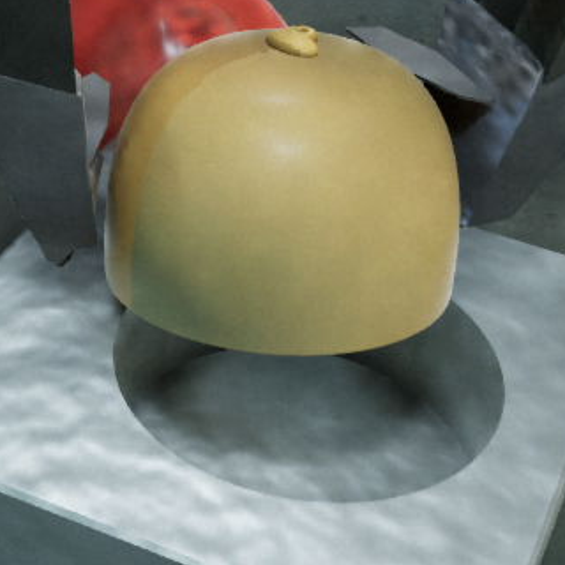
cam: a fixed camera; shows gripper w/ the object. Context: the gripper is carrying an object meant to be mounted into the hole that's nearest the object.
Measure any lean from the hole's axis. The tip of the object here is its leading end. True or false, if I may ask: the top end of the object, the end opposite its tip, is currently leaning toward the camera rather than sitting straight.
False

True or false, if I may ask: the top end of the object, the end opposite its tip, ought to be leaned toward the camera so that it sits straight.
True
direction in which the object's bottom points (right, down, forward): [-0.03, 0.87, 0.50]
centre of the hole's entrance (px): (310, 359)

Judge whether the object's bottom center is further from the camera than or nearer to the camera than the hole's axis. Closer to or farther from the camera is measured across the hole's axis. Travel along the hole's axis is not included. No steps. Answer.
further
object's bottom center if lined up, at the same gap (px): (316, 321)
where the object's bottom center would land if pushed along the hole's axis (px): (274, 313)
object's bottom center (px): (278, 276)
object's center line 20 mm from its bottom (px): (288, 135)

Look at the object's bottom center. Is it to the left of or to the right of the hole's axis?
left

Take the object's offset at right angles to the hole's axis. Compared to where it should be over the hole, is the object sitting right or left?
left
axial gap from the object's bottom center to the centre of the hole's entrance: 6.5 mm
